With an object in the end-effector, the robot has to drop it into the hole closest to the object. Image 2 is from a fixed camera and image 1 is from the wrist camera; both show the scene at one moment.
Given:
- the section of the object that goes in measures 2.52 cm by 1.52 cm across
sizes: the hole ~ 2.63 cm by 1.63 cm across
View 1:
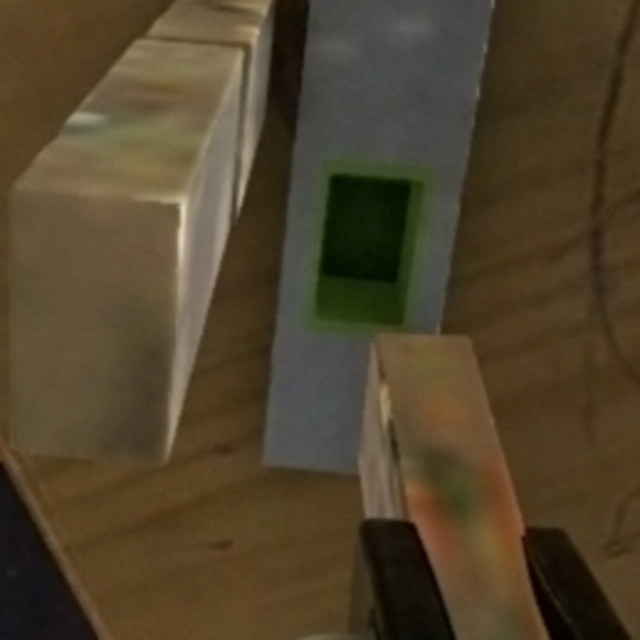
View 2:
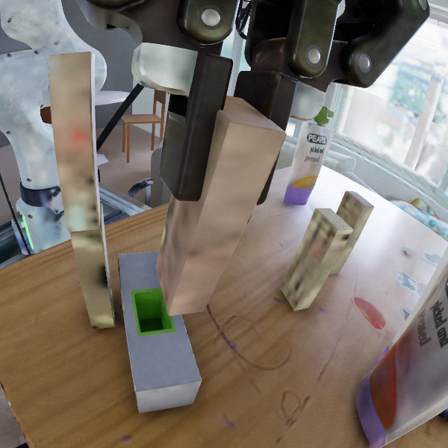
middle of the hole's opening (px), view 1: [367, 251]
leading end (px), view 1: [411, 401]
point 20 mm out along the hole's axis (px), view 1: [370, 288]
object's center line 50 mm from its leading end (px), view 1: [449, 606]
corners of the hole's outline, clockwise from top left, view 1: [330, 172], [424, 181], [402, 326], [313, 318]
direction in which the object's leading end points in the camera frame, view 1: [0.03, -0.61, 0.79]
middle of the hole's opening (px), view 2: [152, 310]
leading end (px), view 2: [178, 288]
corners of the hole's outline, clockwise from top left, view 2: [133, 293], [162, 290], [172, 328], [140, 332]
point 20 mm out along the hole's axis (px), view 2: [152, 283]
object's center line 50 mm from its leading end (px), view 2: [211, 188]
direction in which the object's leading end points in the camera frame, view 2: [-0.19, 0.64, 0.74]
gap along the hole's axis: 30.7 mm
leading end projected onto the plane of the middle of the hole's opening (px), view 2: [173, 330]
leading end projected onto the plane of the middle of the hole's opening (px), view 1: [402, 334]

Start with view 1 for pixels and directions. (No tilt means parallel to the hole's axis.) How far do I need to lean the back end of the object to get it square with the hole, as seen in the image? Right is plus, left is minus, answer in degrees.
-2°

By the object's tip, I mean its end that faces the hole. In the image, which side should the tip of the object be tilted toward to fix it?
Right

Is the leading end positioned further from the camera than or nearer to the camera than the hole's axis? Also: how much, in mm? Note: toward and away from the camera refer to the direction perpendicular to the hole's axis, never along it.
further, 16.0 mm

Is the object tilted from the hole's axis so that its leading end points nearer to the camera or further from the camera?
nearer

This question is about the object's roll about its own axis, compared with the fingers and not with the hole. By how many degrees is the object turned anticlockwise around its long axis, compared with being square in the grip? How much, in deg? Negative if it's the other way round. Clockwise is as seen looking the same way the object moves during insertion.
+2

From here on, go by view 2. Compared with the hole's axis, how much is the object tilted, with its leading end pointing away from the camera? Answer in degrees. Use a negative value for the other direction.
+7

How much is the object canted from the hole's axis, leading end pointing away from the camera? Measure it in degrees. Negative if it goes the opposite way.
+7
